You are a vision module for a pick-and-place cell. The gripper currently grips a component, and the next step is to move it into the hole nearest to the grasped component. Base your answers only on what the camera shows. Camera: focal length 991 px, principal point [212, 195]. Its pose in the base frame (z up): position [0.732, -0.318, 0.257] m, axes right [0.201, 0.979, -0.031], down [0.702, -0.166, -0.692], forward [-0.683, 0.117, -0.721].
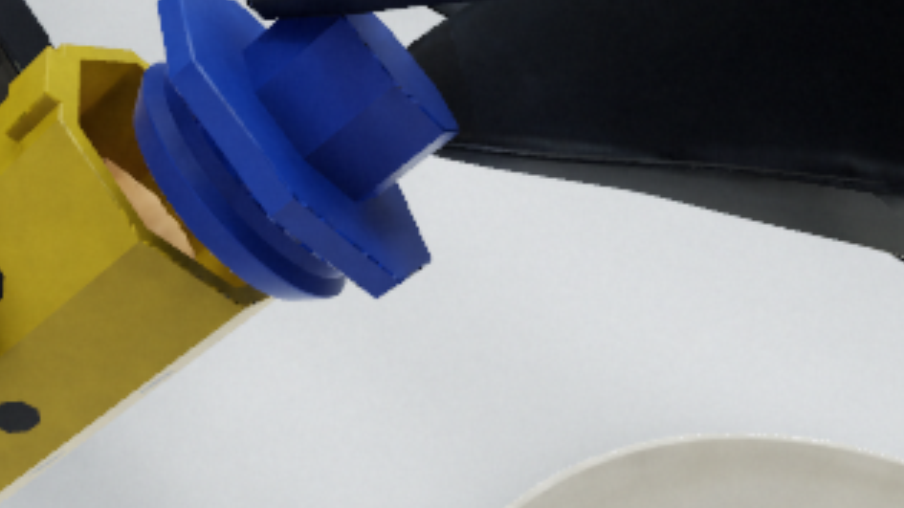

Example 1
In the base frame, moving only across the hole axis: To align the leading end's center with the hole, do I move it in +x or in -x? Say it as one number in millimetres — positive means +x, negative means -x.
-12.7
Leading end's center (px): [226, 195]

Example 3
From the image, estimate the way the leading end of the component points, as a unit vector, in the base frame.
[0.03, -0.76, -0.65]

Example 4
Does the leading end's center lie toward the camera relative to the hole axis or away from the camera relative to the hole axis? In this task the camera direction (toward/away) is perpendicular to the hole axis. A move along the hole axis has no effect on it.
Toward

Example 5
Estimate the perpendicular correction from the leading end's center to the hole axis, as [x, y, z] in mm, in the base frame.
[-12.7, 1.3, -1.5]
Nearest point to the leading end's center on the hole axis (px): [216, 139]

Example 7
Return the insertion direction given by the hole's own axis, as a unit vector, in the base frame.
[0.00, -0.75, -0.67]
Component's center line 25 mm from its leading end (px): [369, 75]
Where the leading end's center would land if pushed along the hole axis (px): [190, 224]

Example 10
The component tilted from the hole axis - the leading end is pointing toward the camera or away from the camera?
Toward

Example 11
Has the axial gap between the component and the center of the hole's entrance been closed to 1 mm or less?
No
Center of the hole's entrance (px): [183, 167]
